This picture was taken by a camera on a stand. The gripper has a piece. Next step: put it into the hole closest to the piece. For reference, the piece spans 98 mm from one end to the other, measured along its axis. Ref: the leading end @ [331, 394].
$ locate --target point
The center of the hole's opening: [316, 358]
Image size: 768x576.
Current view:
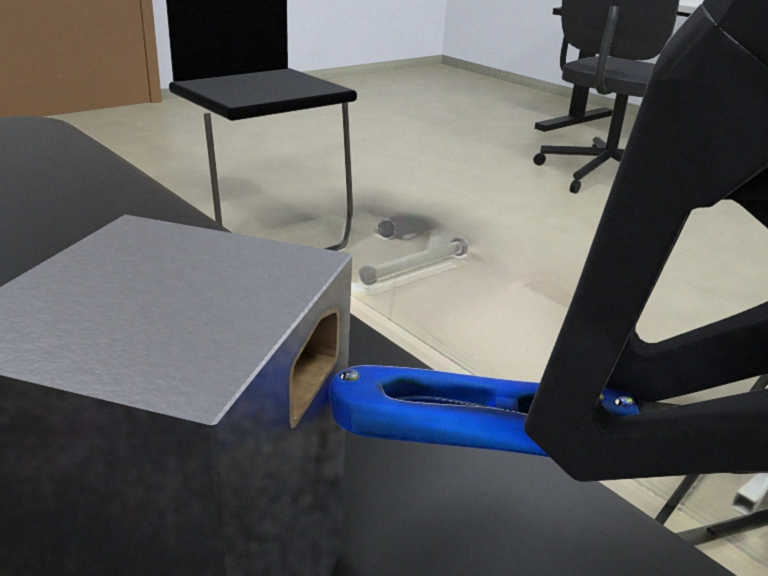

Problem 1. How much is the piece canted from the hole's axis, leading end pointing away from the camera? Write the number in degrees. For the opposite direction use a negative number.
4

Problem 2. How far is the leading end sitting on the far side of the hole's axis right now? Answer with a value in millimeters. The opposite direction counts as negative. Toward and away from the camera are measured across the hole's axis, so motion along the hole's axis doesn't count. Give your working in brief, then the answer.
Leading end at [331, 394], hole at [316, 358]
Gap along the axis ≈ 0.9 mm
Pushed straight in, it lands at [328, 393]
Its miss has a component of 18.7 px away from the camera
Scale that way ≈ 1.35 px/mm
Offset = 18.7 / 1.35 = 13.9 mm
So: 13.9

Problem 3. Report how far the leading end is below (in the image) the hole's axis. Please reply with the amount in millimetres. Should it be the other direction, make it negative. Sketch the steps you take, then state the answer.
Leading end at [331, 394], hole at [316, 358]
Gap along the axis ≈ 0.9 mm
Pushed straight in, it lands at [328, 393]
Its miss has a component of 31.8 px down in the image
Scale that way ≈ 4.87 px/mm
Offset = 31.8 / 4.87 = 6.5 mm
So: 6.5

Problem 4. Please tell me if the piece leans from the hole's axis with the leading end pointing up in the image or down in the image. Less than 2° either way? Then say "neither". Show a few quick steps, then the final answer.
Leading end at [331, 394]
30 mm back along its center line: [470, 407]
If it were straight, that would be at [468, 424]
The difference has a component of 16.3 px up in the image
At about 4.92 px/mm, that's 16.3 / 4.92 = 3.3 mm
Its back end leans asin(3.3 / 30) = 6° that way, so its leading end points down in the image
So: down
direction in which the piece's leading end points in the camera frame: [-0.96, -0.06, 0.27]
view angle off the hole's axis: 73°
